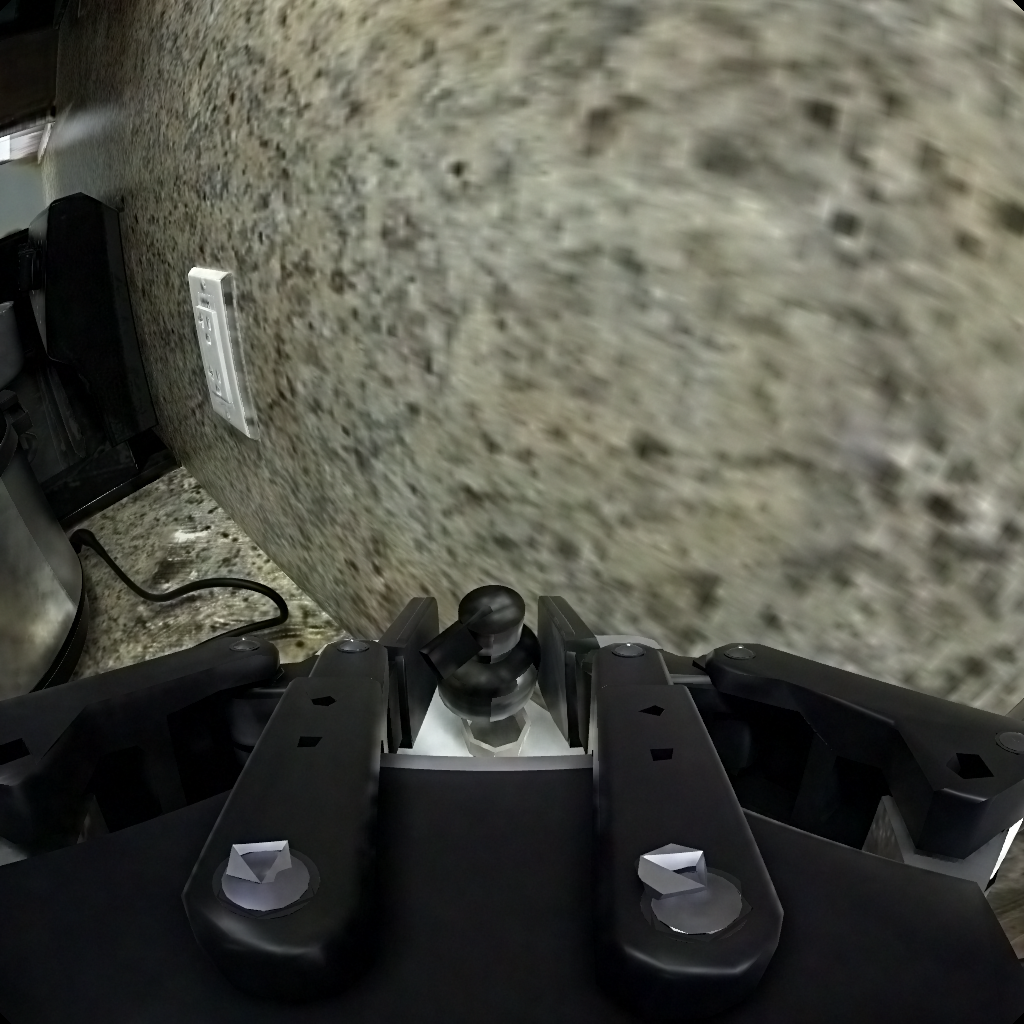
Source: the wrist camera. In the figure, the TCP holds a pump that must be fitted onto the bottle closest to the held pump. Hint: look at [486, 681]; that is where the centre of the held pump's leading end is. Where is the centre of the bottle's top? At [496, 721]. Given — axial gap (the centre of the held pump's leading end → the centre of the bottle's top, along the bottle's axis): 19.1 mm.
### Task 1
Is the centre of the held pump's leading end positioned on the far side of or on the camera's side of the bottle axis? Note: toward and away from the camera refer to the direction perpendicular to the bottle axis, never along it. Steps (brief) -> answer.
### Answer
Bottom at [486, 681], bottle at [496, 721]
Gap along the axis ≈ 19.1 mm
Pushed straight on, it lands at [483, 714]
Its miss has a component of 4.9 px away from the camera
Scale that way ≈ 3.04 px/mm
Offset = 4.9 / 3.04 = 1.6 mm
Final answer: far side

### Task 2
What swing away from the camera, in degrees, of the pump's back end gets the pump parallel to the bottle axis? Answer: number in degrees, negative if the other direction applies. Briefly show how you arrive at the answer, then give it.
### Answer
If it were straight, the pump would be seen about 31° from end-on
It's seen about 31° from end-on
Its back end leans 31 - 31 = 0°
Final answer: 0

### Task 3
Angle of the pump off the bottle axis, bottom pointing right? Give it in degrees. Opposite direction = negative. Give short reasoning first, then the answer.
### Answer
Bottom at [486, 681]
30 mm back along its center line: [491, 608]
If it were straight, that would be at [494, 608]
The difference has a component of 2.6 px left
At about 4.78 px/mm, that's 2.6 / 4.78 = 0.5 mm
Its back end leans asin(0.5 / 30) = 1° that way, so its bottom points right
Final answer: 1
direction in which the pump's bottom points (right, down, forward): [-0.07, 0.77, 0.64]
